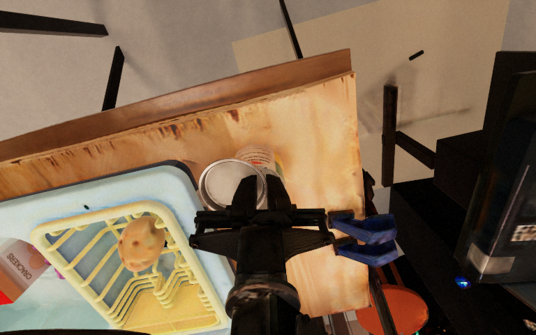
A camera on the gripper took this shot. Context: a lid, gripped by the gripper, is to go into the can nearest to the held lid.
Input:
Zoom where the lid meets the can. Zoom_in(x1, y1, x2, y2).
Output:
zoom_in(140, 80, 330, 270)
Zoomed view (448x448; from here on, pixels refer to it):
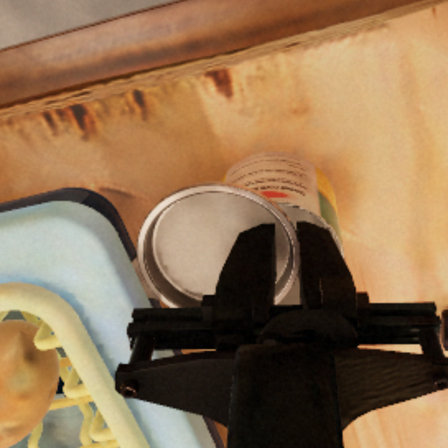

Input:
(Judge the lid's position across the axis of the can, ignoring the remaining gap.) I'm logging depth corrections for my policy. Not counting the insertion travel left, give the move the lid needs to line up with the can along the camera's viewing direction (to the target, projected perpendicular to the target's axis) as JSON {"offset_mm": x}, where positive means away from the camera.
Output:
{"offset_mm": 9.3}

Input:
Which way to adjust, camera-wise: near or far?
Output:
Far.

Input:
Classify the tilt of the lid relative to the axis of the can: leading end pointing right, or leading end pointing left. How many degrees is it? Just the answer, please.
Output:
0°
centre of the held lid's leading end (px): (221, 246)
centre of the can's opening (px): (272, 266)
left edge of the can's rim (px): (202, 257)
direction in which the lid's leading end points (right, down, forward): [-0.02, -0.44, 0.90]
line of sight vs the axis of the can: 33°
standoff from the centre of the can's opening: 4.6 mm
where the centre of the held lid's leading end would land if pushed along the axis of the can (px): (222, 240)
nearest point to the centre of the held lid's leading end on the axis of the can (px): (272, 272)
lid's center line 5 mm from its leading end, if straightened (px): (220, 253)
